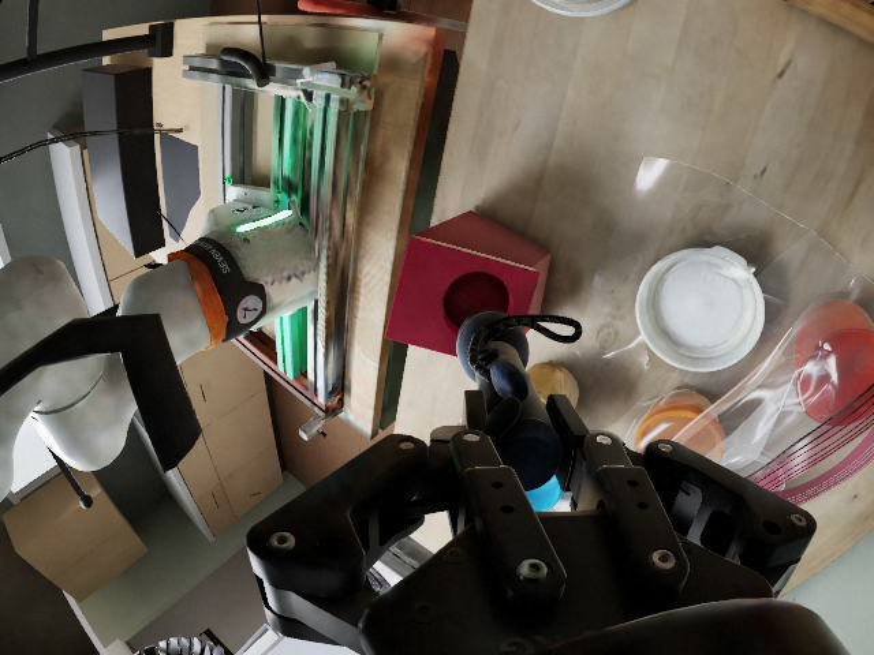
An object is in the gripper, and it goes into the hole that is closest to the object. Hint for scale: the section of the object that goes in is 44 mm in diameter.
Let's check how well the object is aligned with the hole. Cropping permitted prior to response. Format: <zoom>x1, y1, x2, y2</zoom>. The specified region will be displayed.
<zoom>380, 250, 650, 520</zoom>
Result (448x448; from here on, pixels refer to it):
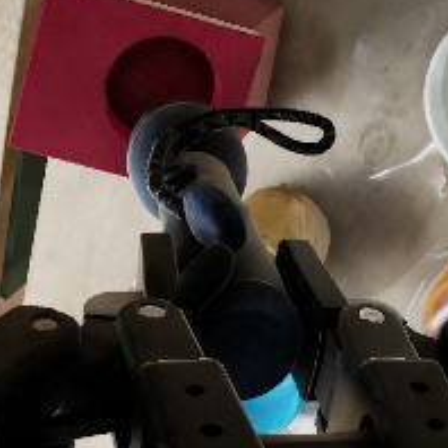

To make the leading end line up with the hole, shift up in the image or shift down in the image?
up

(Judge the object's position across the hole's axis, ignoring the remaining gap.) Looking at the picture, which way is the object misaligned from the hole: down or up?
Down

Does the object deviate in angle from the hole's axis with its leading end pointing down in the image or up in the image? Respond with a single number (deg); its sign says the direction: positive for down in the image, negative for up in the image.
0.5

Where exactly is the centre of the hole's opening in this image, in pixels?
(163, 95)

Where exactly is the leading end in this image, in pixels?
(183, 150)

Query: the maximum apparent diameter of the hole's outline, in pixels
119 px

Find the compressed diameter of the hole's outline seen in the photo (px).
117 px

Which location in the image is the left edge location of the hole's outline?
(103, 95)

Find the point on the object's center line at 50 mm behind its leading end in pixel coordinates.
(195, 191)

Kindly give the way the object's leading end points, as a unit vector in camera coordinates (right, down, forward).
[0.03, -0.23, 0.97]

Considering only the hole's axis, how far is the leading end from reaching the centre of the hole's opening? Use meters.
Unclear when looking along the axis: about 0.0000 to 0.0280 m. A look from the side would help.

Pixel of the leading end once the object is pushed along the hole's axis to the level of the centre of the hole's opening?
(180, 142)
